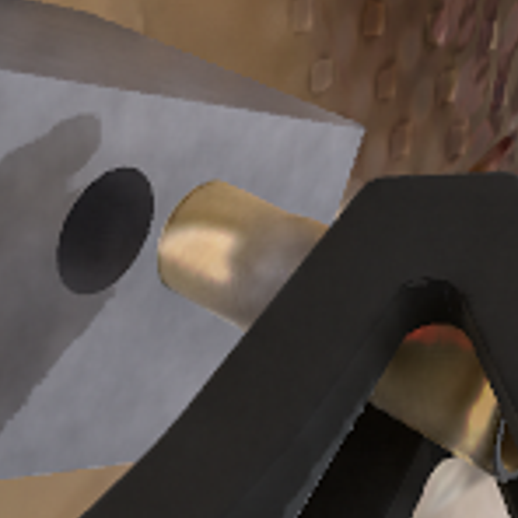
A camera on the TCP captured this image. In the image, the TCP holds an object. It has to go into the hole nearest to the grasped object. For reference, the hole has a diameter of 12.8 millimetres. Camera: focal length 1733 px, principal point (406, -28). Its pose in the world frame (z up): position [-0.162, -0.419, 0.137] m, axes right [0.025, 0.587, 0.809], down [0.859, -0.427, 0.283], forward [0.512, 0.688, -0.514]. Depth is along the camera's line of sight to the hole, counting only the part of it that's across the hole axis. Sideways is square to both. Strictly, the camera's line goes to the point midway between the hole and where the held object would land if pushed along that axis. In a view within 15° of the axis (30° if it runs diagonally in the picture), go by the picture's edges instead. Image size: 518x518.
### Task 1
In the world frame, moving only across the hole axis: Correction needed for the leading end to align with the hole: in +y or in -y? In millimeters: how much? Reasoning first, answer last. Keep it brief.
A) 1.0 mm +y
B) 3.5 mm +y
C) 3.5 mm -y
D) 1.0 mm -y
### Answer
Move down in the image ≈ 3.3 mm, along [0.64, -0.76, 0.00]
Move away from the camera ≈ -1.6 mm, along [0.76, 0.64, 0.00]
y: 3.3 × -0.76 + -1.6 × 0.64 = -3.5 mm
Answer: C

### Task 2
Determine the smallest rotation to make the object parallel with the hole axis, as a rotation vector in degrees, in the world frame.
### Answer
[0, -1, 0]

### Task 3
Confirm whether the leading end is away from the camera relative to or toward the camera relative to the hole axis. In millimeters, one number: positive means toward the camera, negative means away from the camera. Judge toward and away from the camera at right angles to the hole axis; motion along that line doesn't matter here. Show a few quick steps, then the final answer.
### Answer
Leading end at (193, 234), hole at (106, 231)
Gap along the axis ≈ 7.9 mm
Pushed straight in, it lands at (132, 204)
Its miss has a component of 10.3 px away from the camera
Scale that way ≈ 6.27 px/mm
Offset = 10.3 / 6.27 = 1.6 mm
Answer: -1.6

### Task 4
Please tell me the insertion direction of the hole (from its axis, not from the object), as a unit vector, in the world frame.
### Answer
[0.00, 0.00, -1.00]

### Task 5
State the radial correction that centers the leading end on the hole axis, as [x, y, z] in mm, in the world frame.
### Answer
[0.9, -3.6, 0.0]

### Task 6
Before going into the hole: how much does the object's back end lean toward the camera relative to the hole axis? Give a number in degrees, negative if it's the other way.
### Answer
-1

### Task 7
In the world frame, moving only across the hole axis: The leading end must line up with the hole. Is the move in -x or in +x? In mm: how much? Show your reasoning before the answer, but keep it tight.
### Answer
Move down in the image ≈ 3.3 mm, along [0.64, -0.76, 0.00]
Move away from the camera ≈ -1.6 mm, along [0.76, 0.64, 0.00]
x: 3.3 × 0.64 + -1.6 × 0.76 = 0.9 mm
Answer: 0.9 mm +x

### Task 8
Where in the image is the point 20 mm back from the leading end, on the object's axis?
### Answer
(364, 319)

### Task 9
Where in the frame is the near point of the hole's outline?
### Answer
(68, 212)

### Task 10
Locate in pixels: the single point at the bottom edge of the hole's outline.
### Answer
(74, 293)

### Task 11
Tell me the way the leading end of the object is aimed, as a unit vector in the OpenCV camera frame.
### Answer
[-0.81, -0.30, 0.51]

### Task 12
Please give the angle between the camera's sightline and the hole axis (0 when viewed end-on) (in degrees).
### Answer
53

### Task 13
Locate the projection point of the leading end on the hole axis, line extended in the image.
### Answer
(168, 261)

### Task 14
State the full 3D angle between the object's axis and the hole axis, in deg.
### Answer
1
